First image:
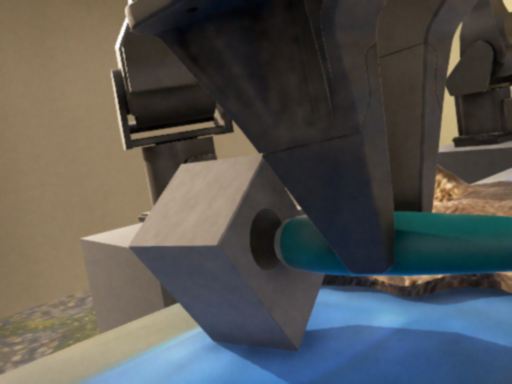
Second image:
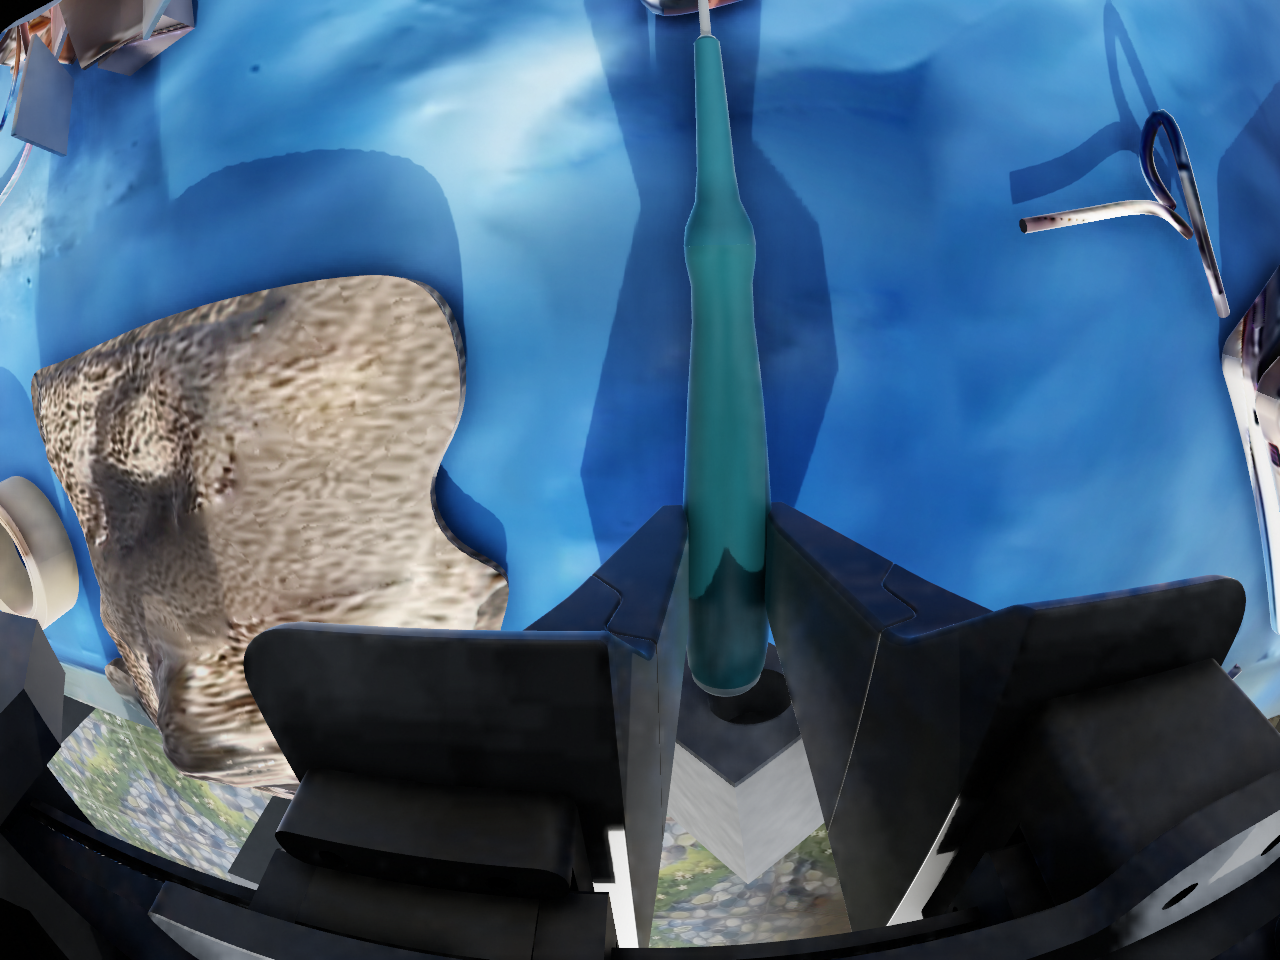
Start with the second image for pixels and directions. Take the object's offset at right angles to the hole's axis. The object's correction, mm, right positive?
4.5 mm
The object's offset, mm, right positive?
-4.5 mm
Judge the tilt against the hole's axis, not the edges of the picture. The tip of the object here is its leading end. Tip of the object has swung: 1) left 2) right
1
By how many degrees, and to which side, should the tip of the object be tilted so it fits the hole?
7° to the right
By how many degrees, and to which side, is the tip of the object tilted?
7° to the left
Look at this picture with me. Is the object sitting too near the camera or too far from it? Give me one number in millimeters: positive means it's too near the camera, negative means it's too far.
-2.1 mm
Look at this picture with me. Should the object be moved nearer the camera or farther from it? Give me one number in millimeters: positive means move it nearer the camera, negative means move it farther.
+2.1 mm
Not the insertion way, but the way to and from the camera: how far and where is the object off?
2.1 mm too far from the camera
